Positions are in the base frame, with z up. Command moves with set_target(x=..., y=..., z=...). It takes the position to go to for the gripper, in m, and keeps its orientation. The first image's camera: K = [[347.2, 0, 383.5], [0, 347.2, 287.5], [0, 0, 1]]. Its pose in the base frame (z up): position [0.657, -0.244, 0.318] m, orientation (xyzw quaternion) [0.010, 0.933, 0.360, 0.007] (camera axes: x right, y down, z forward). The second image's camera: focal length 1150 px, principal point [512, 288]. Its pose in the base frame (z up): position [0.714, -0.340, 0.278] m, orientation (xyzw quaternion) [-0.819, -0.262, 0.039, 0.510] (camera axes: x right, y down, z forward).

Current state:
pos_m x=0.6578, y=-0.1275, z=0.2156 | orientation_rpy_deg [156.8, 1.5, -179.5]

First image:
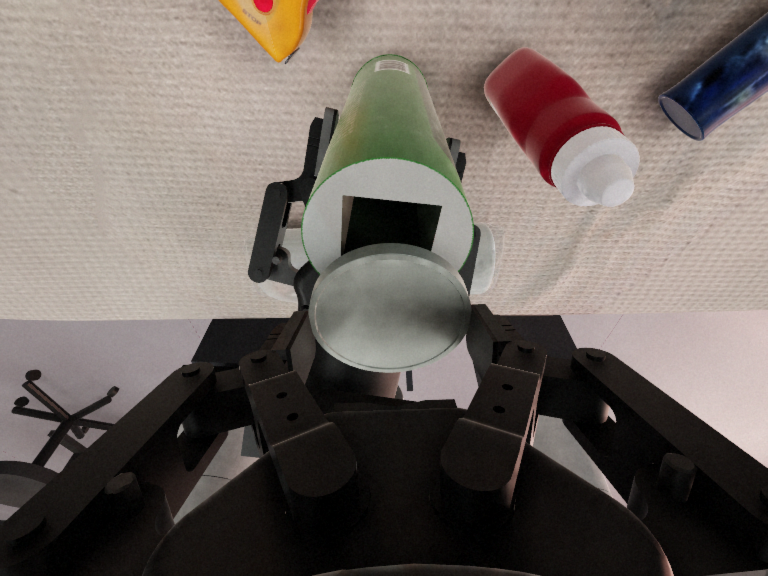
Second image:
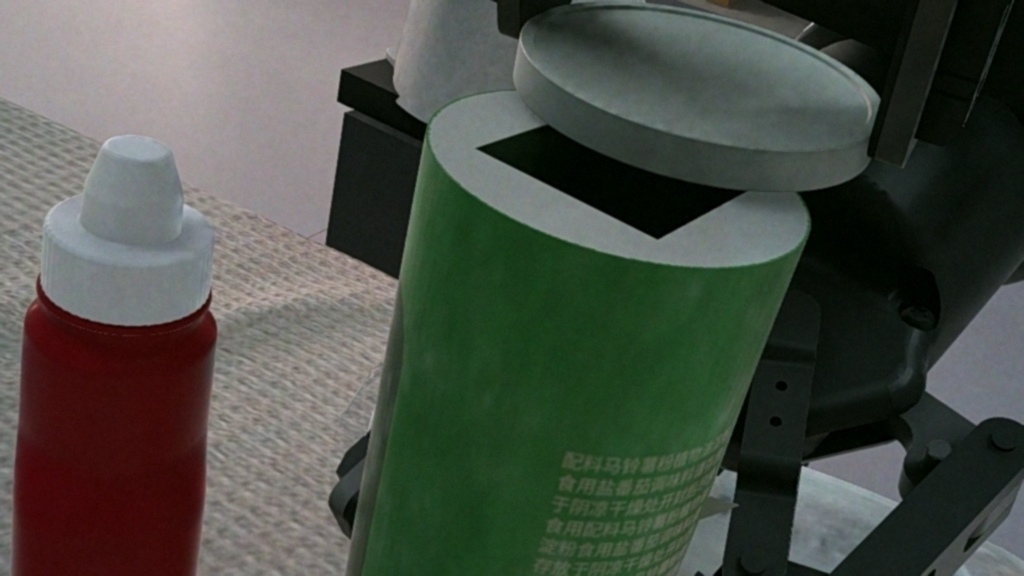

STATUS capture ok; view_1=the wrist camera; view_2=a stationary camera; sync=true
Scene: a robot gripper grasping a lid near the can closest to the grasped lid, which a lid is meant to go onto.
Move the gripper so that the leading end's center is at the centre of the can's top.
set_target(x=0.6583, y=-0.1614, z=0.2127)

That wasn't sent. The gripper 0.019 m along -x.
set_target(x=0.6388, y=-0.1275, z=0.2156)

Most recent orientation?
[156.8, 1.5, -179.5]
